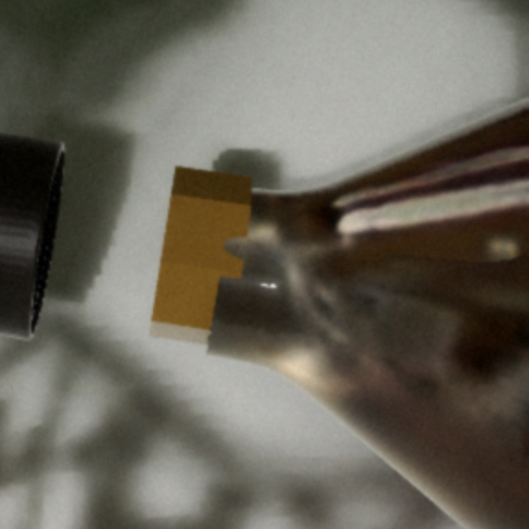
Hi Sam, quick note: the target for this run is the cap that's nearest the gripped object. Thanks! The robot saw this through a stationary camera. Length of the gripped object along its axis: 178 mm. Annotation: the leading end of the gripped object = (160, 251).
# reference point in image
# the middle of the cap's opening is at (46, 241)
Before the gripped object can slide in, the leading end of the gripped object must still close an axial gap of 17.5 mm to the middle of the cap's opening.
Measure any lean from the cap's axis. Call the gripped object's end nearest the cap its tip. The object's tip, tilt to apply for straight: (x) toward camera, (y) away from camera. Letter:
x
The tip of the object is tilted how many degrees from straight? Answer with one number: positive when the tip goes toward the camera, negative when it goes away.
-2°
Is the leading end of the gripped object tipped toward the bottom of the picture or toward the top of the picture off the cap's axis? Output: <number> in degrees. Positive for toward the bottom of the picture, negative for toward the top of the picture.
1
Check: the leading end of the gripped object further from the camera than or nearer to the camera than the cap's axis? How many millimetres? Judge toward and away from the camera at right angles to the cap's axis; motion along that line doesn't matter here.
Unclear from this view: somewhere between 10.0 mm nearer and 3.0 mm further. A closer look or another angle would help.
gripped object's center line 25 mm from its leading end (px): (328, 275)
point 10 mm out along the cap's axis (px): (110, 252)
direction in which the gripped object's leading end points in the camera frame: [-0.98, -0.15, 0.11]
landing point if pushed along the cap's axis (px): (46, 232)
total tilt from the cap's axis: 2 degrees
